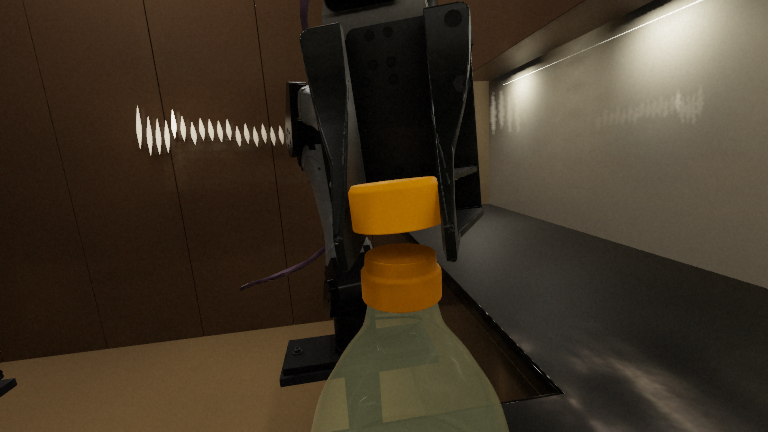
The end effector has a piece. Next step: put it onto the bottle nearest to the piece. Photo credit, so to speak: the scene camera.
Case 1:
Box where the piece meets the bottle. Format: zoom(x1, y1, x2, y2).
zoom(350, 160, 480, 290)
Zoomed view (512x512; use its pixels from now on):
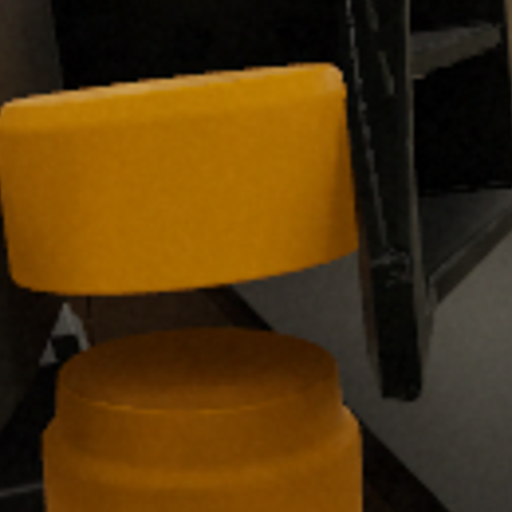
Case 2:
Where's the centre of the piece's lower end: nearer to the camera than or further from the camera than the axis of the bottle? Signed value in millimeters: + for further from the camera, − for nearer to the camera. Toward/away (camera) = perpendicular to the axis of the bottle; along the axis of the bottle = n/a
-3.3
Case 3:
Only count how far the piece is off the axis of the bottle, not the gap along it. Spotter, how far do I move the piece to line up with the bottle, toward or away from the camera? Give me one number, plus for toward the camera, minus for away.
-3.3 mm
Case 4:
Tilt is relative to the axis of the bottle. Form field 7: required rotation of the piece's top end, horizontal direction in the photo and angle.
Right, 3°
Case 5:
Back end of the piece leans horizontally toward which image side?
Left
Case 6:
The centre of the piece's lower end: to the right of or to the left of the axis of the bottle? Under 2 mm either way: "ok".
ok
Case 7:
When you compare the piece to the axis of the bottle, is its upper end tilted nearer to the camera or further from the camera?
further
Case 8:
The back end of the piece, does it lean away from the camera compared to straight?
Yes
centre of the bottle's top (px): [195, 363]
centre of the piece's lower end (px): [188, 256]
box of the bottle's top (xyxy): [57, 324, 337, 410]
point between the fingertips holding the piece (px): [167, 256]
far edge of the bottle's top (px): [193, 325]
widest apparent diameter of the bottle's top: 280 px
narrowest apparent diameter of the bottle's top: 83 px
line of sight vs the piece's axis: 80°
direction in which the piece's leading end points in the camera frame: [0.12, 0.98, 0.13]
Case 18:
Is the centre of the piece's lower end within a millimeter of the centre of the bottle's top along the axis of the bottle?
no
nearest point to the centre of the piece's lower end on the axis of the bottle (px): [189, 248]
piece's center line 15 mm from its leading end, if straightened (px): [179, 94]
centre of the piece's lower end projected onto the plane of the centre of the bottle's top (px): [194, 374]
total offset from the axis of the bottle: 3.3 mm
